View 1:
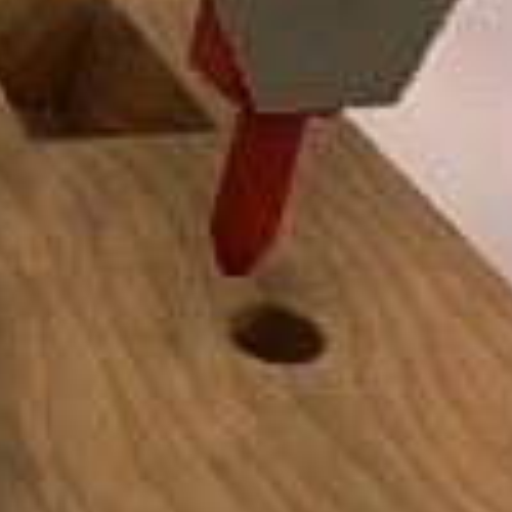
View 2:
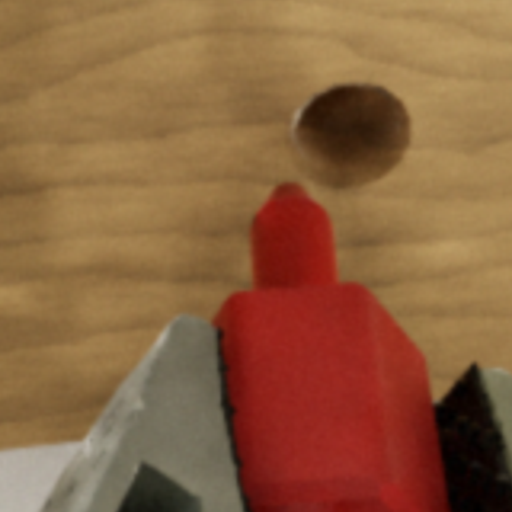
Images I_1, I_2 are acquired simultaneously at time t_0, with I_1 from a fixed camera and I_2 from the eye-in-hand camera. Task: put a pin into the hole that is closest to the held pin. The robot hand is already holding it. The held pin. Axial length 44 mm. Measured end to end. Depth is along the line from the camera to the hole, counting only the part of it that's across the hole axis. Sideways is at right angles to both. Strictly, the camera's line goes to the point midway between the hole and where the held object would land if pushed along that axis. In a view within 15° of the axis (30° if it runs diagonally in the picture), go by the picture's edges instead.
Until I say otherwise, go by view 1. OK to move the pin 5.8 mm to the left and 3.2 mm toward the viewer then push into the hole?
Not yet. That move goes the wrong way. Tilt the pin's tail end 3 deg to the right and 4 deg toward the viewer, pivoting on its leading end. Shift the pin 5.8 mm to the right and 3.2 mm toward the viewer. Then slide it straight in.
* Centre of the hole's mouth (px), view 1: [272, 333]
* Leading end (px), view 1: [232, 272]
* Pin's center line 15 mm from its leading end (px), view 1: [265, 145]
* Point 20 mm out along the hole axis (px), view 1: [330, 172]
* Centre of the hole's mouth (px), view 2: [348, 136]
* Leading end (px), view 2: [288, 196]
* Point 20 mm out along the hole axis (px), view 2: [391, 278]
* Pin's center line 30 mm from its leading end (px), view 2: [308, 439]
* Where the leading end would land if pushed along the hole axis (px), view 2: [282, 170]
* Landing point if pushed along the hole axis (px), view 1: [223, 301]
